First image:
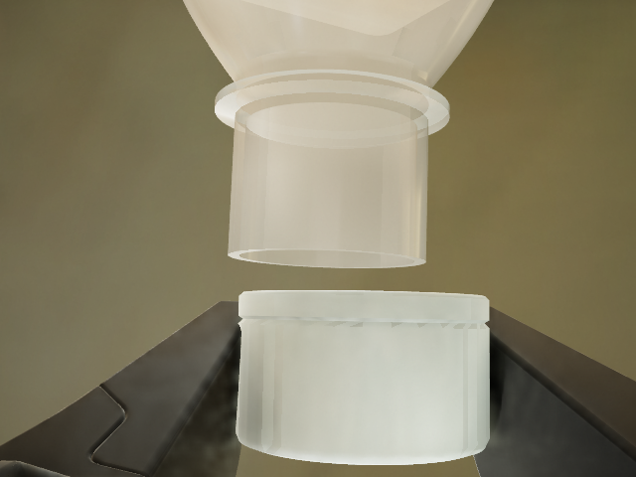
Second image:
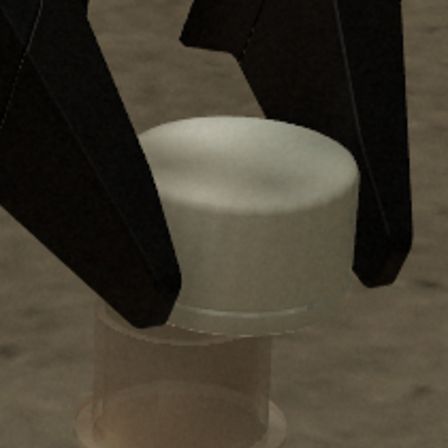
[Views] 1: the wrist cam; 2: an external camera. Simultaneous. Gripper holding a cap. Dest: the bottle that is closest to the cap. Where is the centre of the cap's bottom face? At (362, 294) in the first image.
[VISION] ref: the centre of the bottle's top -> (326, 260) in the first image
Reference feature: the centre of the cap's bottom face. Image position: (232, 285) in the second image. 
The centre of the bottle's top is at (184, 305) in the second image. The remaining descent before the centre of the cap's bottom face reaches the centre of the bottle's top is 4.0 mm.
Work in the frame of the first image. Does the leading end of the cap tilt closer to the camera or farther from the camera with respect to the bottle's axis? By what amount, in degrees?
1° closer
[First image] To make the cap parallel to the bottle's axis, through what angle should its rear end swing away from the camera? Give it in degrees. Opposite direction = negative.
-1
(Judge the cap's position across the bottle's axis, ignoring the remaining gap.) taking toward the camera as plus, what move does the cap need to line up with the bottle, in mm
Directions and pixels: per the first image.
+5 mm
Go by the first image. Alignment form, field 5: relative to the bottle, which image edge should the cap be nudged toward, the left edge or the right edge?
Left edge
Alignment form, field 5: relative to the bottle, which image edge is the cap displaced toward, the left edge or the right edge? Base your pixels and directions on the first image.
Right edge
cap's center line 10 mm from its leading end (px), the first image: (361, 371)
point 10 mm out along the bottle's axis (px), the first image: (323, 340)
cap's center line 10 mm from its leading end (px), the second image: (237, 218)
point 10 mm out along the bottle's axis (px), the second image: (185, 239)
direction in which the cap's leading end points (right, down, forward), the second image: [-0.05, 0.92, 0.40]
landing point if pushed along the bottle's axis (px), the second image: (231, 311)
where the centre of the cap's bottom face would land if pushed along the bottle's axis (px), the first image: (363, 264)
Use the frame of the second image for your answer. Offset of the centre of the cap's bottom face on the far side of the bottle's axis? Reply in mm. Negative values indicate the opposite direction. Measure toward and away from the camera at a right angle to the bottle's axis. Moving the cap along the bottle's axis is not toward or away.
-1
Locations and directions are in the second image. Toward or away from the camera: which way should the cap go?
Away from the camera
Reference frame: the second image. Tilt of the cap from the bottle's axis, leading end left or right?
left
